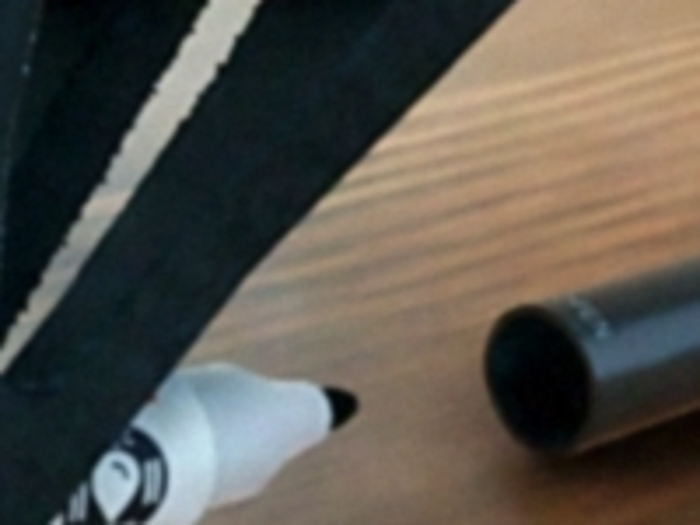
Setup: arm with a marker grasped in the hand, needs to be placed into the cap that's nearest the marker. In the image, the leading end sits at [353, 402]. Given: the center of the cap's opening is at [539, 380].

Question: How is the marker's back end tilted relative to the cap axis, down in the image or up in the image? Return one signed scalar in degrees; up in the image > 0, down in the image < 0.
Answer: 3
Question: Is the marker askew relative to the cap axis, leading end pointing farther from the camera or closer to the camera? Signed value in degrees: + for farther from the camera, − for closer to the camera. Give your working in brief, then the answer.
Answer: Leading end at [353, 402]
30 mm back along its center line: [131, 453]
If it were straight, that would be at [102, 483]
The difference has a component of 31.8 px closer to the camera
At about 6.32 px/mm, that's 31.8 / 6.32 = 5.0 mm
Its back end leans asin(5.0 / 30) = 10° that way, so its leading end points farther from the camera
Answer: 10
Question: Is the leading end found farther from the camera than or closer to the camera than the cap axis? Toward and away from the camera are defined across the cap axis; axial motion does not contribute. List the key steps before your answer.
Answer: Leading end at [353, 402], cap at [539, 380]
Gap along the axis ≈ 21.7 mm
Pushed straight in, it lands at [519, 349]
Its miss has a component of 9.0 px farther from the camera
Scale that way ≈ 6.94 px/mm
Offset = 9.0 / 6.94 = 1.3 mm
Answer: farther
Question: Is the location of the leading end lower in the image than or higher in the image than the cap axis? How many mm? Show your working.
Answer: Leading end at [353, 402], cap at [539, 380]
Gap along the axis ≈ 21.7 mm
Pushed straight in, it lands at [519, 349]
Its miss has a component of 35.7 px up in the image
Scale that way ≈ 10.21 px/mm
Offset = 35.7 / 10.21 = 3.5 mm
Answer: higher, 3.5 mm
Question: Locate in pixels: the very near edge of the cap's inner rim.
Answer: [584, 366]
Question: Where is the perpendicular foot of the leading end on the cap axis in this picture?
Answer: [373, 435]
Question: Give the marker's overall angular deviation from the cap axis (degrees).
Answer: 10°
